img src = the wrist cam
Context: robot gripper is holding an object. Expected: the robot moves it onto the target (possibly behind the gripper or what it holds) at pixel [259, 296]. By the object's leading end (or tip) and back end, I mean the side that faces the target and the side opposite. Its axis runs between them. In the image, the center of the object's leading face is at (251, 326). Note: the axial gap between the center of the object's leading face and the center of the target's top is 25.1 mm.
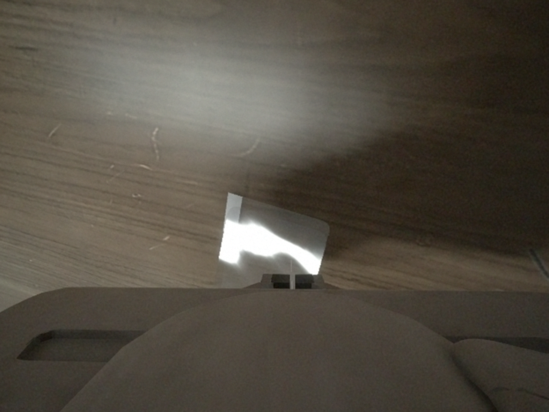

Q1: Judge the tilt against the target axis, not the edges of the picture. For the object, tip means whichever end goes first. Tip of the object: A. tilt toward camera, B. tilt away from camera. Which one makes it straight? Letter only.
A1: A
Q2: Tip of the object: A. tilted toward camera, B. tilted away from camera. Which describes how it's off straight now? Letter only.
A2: B
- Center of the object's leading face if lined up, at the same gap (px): (247, 324)
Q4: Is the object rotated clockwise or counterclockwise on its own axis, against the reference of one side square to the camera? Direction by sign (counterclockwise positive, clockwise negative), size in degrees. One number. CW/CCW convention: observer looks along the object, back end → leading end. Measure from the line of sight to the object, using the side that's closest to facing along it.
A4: 11
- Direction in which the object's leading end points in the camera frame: [0.24, -0.25, 0.94]
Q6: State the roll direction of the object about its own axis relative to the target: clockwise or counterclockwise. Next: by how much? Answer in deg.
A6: Counterclockwise, 1°
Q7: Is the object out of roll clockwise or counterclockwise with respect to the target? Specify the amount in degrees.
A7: Counterclockwise, 1°
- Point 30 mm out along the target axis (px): (245, 331)
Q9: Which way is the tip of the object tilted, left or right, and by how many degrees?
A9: Right, 4 degrees
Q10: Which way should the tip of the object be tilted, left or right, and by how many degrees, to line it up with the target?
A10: Left, 4 degrees
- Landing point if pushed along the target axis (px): (262, 298)
